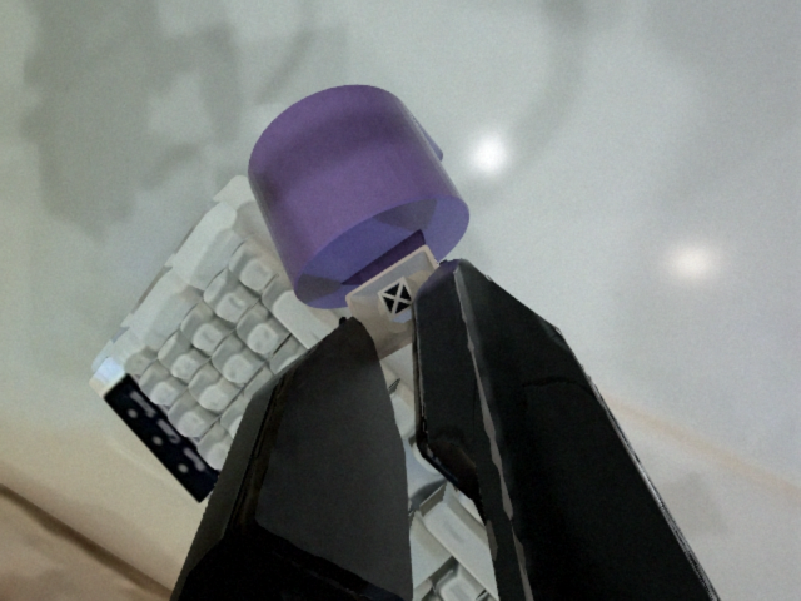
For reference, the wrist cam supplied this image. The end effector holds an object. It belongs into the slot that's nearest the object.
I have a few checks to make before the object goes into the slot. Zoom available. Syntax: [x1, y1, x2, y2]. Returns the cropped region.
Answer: [300, 170, 470, 340]
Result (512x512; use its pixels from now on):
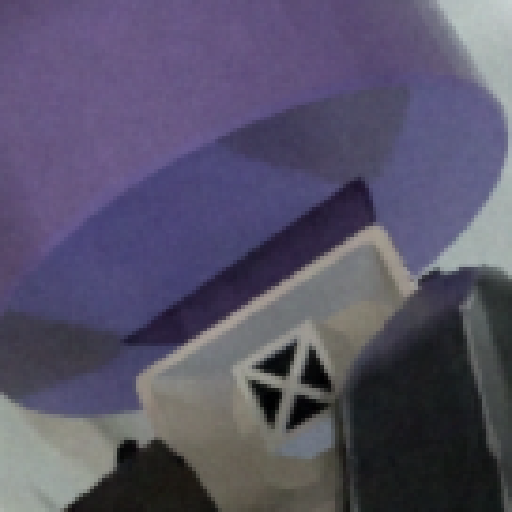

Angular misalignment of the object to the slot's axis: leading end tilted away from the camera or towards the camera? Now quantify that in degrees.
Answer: 2° away

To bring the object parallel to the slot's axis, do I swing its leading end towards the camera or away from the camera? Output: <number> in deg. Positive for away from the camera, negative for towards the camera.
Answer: -2
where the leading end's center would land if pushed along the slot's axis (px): (249, 263)

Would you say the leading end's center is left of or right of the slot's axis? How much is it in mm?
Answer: 0.4 mm left

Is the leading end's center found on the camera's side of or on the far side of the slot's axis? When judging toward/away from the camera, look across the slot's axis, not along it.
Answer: camera's side
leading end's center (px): (275, 313)
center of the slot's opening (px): (259, 274)
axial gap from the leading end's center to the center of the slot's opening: 4.8 mm
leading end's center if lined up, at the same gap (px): (284, 322)
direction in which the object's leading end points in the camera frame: [-0.40, -0.86, 0.32]
